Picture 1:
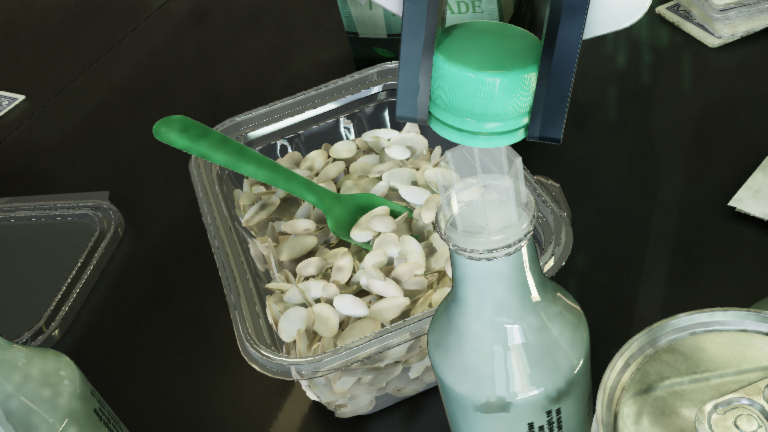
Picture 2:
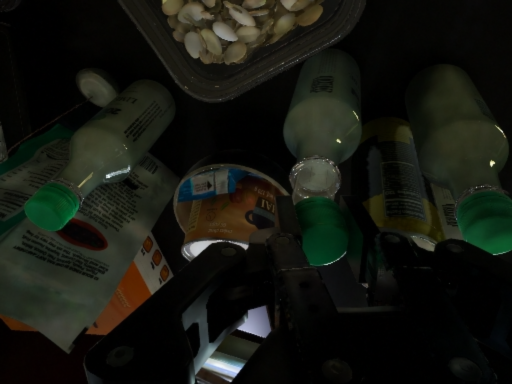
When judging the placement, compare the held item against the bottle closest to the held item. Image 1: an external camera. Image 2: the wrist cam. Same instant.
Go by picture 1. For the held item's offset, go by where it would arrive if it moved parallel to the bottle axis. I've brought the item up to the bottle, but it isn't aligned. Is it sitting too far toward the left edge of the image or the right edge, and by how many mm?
The right edge, 2.2 mm

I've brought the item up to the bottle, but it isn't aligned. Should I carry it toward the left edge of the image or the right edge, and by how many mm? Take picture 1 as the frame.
The left edge, 2.2 mm

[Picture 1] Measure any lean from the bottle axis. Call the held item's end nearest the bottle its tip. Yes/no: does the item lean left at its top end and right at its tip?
no

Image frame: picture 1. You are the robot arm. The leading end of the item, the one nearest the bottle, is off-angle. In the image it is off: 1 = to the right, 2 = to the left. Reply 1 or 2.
2
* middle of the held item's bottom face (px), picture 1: (479, 116)
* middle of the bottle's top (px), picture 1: (477, 164)
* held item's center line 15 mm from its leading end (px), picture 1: (486, 58)
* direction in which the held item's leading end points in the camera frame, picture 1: [-0.02, 0.76, 0.65]
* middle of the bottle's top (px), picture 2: (312, 199)
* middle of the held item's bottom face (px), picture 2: (314, 218)
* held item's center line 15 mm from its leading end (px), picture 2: (319, 240)
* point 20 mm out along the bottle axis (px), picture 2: (308, 227)
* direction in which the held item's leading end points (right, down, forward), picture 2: [-0.03, -0.56, 0.83]
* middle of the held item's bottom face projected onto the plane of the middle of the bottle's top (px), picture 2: (316, 199)
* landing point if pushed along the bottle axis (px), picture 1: (486, 163)

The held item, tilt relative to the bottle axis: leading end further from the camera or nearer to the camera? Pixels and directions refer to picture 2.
further

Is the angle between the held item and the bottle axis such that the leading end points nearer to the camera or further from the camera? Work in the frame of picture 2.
further
